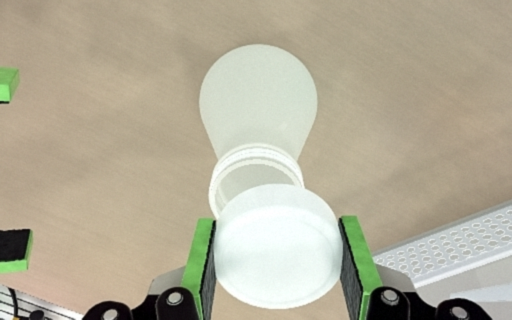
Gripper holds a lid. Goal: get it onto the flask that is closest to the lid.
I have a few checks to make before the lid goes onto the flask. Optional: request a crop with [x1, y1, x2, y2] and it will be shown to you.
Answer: [180, 120, 380, 320]
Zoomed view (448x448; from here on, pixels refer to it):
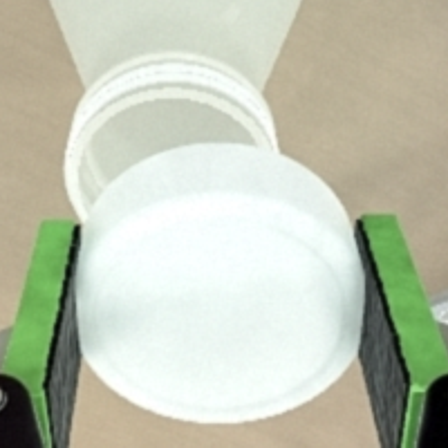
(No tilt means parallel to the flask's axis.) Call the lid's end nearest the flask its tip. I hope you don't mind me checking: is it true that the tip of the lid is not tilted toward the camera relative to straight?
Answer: No
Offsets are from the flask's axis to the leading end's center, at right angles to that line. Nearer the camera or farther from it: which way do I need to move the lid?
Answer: Nearer the camera.
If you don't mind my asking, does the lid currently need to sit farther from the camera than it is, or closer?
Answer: closer
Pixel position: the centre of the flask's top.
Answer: [173, 183]
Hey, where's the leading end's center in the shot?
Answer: [216, 256]
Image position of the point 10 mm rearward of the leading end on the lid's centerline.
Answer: [217, 290]
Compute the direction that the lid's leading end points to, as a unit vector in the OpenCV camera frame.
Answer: [0.02, -0.46, 0.89]
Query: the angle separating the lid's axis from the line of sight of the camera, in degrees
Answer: 39
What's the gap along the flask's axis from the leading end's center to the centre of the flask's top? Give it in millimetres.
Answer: 18.6 mm
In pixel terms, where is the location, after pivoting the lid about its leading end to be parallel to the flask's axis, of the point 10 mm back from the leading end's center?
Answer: [218, 289]
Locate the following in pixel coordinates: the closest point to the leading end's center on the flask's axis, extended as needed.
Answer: [173, 234]
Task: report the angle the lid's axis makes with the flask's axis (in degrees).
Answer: 2
